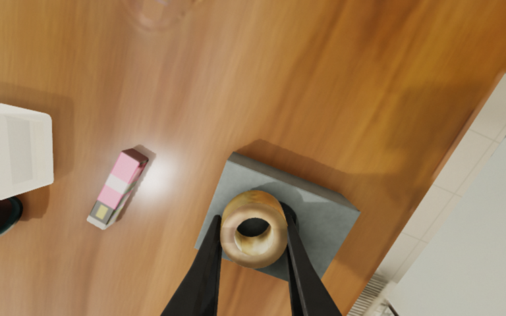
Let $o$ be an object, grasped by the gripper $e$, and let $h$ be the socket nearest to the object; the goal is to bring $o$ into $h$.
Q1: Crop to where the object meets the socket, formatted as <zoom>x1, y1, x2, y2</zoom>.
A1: <zoom>180, 130, 350, 300</zoom>
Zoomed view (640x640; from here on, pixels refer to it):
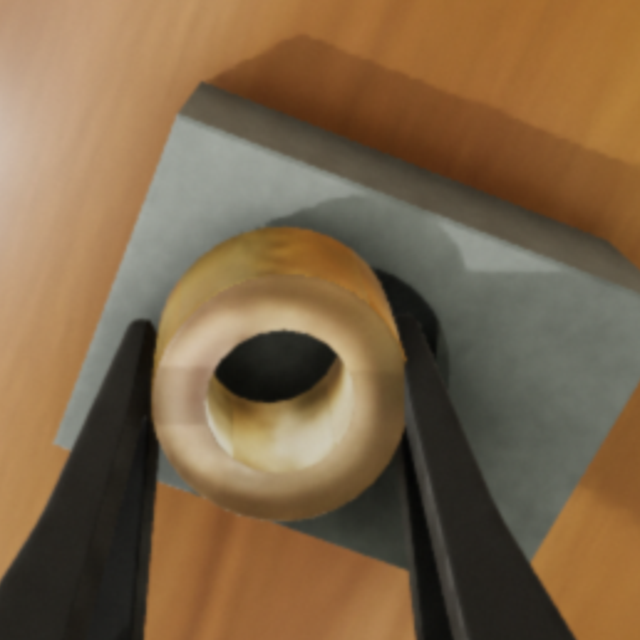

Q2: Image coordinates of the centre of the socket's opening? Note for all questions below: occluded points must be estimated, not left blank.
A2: [325, 380]

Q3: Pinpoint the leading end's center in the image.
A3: [272, 341]

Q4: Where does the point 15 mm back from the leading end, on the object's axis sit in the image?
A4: [269, 393]

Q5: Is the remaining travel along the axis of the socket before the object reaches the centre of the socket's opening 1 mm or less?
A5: yes

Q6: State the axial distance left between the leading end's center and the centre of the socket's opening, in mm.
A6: 0.9 mm

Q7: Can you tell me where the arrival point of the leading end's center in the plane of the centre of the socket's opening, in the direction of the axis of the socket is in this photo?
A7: [272, 338]

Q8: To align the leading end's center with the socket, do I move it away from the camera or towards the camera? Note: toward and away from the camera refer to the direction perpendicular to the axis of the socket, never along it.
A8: away

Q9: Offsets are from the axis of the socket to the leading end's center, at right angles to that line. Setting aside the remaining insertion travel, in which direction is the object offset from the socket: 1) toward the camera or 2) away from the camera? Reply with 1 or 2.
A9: 1

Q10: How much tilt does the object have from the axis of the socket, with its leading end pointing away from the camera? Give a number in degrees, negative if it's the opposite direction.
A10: -0.4

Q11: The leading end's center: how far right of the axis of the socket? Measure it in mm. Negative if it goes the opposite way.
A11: -9.9

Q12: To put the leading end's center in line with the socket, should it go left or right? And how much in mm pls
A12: right, 9.9 mm
